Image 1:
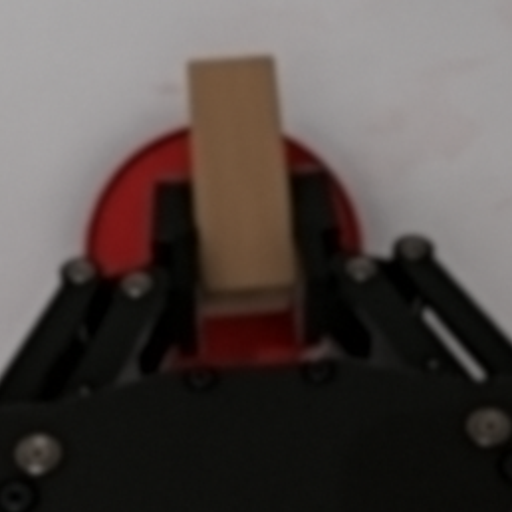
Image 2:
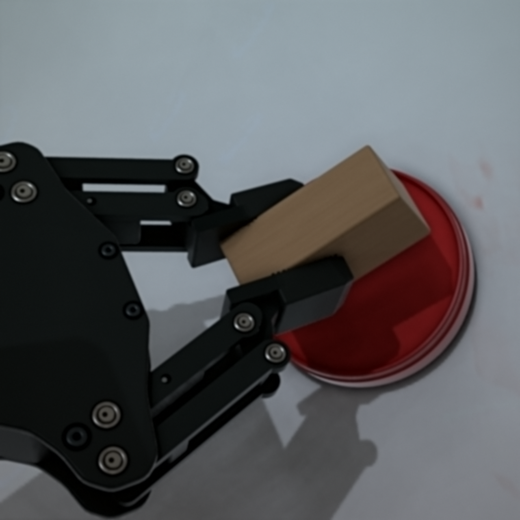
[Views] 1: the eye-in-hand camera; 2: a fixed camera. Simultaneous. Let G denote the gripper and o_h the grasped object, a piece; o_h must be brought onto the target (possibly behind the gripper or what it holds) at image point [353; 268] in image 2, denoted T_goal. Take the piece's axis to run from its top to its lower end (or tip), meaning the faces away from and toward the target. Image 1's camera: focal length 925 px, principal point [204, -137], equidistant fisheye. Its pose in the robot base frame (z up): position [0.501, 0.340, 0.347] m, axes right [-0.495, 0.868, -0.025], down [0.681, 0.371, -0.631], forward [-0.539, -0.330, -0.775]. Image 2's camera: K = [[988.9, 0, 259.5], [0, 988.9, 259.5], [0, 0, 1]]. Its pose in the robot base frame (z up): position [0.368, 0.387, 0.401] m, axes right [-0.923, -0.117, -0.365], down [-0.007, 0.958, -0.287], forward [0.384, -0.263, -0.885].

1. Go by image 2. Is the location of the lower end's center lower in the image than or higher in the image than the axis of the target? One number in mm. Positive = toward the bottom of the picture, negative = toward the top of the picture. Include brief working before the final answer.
Lower end at [346, 253], target at [353, 268]
Gap along the axis ≈ 19.7 mm
Pushed straight on, it lands at [366, 273]
Its miss has a component of 6.5 px toward the bottom of the picture
Scale that way ≈ 3.33 px/mm
Offset = 6.5 / 3.33 = 2.0 mm
Final answer: +2.0
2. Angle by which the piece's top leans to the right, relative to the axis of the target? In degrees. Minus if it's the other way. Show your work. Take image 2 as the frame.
Lower end at [346, 253]
20 mm back along its center line: [319, 231]
If it were straight, that would be at [323, 229]
The difference has a component of 3.4 px to the left
At about 3.84 px/mm, that's 3.4 / 3.84 = 0.9 mm
Its top leans asin(0.9 / 20) = 3° that way, so its lower end points to the right
Final answer: -3
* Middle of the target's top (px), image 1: [223, 245]
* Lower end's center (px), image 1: [237, 209]
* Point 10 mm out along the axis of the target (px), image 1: [223, 233]
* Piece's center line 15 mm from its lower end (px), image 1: [238, 189]
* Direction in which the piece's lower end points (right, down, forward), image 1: [0.02, 0.59, 0.80]
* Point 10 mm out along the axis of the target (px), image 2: [343, 258]
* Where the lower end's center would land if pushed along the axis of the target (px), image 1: [237, 235]
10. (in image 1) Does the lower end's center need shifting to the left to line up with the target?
Yes
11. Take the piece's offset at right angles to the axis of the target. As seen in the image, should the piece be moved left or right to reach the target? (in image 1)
Left
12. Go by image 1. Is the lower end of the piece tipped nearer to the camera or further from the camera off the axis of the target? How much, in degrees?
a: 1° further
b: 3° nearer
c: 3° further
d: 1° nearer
c
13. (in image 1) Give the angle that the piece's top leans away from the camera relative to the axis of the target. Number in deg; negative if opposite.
-3
